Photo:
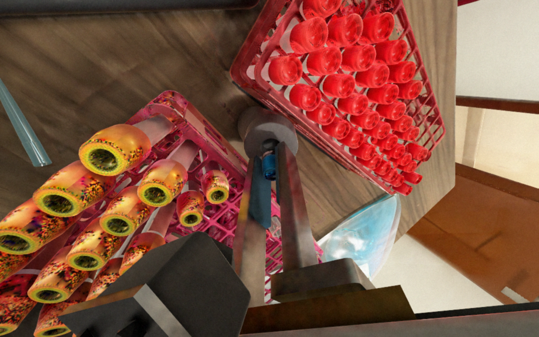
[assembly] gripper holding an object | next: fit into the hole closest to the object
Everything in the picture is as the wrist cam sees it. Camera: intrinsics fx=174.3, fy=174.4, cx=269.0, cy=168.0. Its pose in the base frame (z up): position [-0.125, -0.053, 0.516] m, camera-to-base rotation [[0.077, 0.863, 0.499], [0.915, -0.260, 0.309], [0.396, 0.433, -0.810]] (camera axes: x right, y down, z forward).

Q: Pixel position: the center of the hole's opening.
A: (271, 147)

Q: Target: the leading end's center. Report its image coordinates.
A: (272, 158)

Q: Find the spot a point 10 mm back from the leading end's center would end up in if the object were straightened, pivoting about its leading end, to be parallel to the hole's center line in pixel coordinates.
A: (272, 166)

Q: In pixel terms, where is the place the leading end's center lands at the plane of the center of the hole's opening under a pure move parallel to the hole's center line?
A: (271, 149)

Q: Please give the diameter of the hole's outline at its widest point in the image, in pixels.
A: 22

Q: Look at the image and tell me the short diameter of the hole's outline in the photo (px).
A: 18

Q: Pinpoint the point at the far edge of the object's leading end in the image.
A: (272, 165)

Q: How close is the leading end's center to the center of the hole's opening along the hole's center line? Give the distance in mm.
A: 12.1 mm

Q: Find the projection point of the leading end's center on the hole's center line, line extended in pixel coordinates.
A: (271, 156)

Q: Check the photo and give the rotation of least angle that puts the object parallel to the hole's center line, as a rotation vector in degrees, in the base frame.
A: [2, -2, -1]

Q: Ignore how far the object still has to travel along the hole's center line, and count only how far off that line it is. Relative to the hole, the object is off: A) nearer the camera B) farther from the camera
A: B

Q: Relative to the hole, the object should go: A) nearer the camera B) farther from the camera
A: A

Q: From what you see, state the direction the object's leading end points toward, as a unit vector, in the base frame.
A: [-0.24, 0.38, -0.89]

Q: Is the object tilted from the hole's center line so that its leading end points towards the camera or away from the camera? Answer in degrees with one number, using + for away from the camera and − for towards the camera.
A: -3

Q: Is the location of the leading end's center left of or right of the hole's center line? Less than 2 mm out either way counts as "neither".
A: neither

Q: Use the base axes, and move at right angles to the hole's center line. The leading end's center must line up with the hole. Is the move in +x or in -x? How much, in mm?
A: 1.9 mm -x

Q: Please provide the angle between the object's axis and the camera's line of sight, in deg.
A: 41

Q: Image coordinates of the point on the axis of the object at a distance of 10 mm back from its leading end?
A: (272, 166)

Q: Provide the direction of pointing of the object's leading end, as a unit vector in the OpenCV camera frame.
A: [-0.03, -0.69, 0.72]

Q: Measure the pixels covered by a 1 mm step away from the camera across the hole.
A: 1.0
